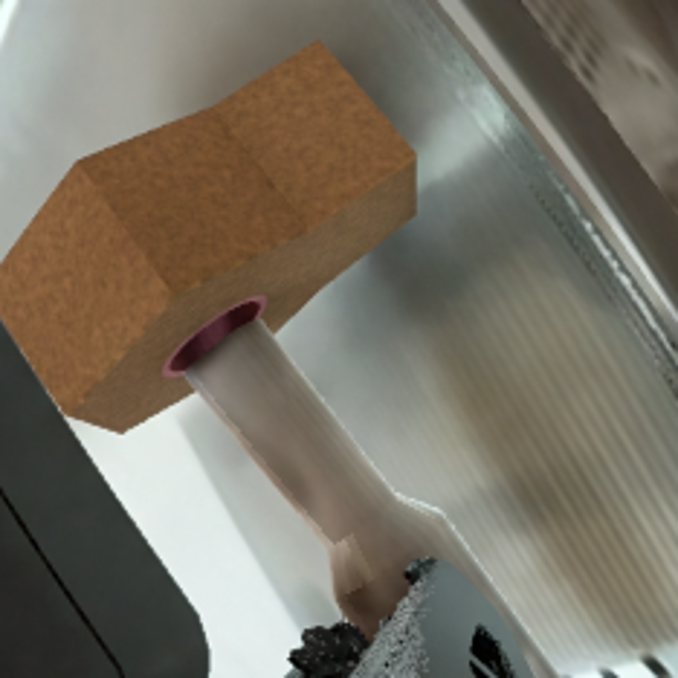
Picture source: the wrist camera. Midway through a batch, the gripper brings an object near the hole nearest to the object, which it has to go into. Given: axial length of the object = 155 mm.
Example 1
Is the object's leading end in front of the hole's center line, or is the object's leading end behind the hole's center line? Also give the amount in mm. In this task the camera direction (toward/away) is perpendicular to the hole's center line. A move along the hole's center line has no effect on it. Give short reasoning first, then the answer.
Leading end at (220, 345), hole at (215, 337)
Gap along the axis ≈ 2.5 mm
Pushed straight in, it lands at (212, 334)
Its miss has a component of 3.7 px toward the viewer
Scale that way ≈ 1.52 px/mm
Offset = 3.7 / 1.52 = 2.4 mm
So: In front, 2.4 mm

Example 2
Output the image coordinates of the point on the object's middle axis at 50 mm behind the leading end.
(391, 576)

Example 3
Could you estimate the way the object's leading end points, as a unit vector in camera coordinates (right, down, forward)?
[-0.60, -0.80, 0.04]

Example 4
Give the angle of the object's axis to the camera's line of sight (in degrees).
80°

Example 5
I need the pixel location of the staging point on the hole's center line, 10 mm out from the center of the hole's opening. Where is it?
(247, 381)

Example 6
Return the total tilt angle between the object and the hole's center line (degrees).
5°
